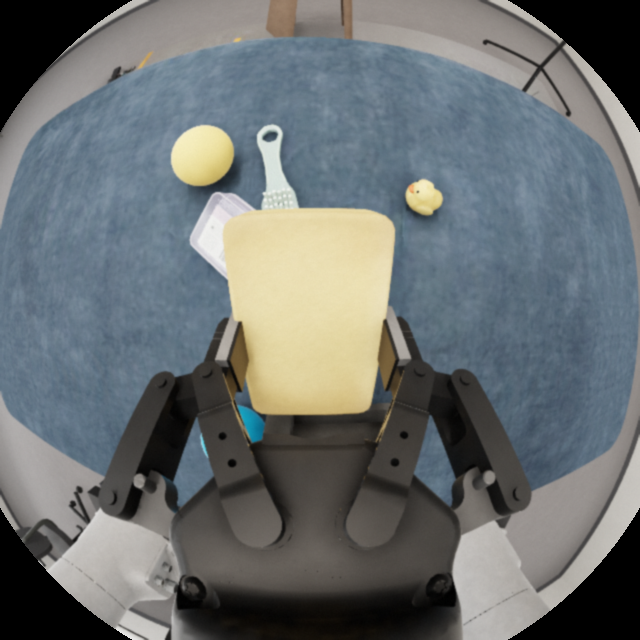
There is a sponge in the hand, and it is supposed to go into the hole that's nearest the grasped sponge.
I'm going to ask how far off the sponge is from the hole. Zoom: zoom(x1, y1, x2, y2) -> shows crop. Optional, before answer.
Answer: zoom(100, 170, 440, 510)
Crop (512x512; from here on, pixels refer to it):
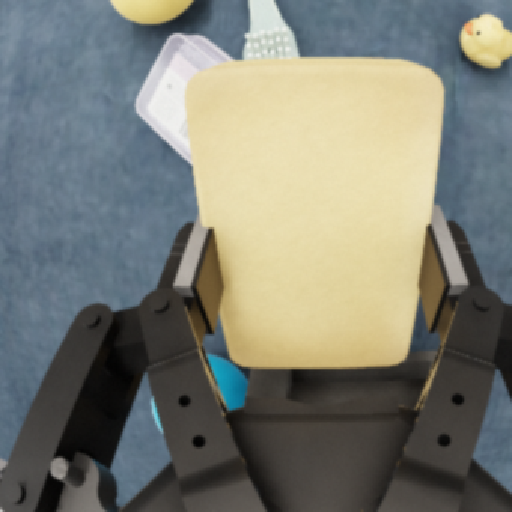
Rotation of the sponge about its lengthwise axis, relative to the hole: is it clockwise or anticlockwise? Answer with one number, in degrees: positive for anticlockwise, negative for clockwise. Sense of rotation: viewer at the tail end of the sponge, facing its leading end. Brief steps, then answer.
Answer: Across its leading end, its midline runs from [244, 344] to [393, 343]
Matched to the hole, that would run from [244, 344] to [394, 344]
So it's rolled about 1° anticlockwise
Answer: 1
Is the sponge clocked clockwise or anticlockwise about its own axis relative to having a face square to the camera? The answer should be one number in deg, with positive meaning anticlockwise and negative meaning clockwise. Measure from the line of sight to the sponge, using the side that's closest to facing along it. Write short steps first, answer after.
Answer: Across its leading end, its midline runs from [244, 344] to [393, 343]
Square to the camera, that would run from [243, 345] to [393, 342]
So it's rolled about 1° clockwise
Answer: -1
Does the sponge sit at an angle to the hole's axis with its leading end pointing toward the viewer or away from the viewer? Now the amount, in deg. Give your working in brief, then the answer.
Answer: Leading end at [318, 345]
50 mm back along its center line: [316, 244]
If it were straight, that would be at [316, 240]
The difference has a component of 3.8 px toward the viewer
At about 1.38 px/mm, that's 3.8 / 1.38 = 2.8 mm
Its tail end leans asin(2.8 / 50) = 3° that way, so its leading end points away from the viewer
Answer: 3° away
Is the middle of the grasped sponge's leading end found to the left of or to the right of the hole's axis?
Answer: left
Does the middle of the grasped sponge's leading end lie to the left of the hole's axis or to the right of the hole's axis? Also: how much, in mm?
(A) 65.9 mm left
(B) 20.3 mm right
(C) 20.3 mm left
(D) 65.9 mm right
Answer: C
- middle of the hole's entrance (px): [363, 385]
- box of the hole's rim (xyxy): [284, 360, 444, 410]
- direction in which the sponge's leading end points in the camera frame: [0.00, 0.88, 0.48]
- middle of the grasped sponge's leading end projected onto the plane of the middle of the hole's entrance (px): [320, 387]
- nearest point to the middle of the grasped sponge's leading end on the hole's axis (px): [367, 343]
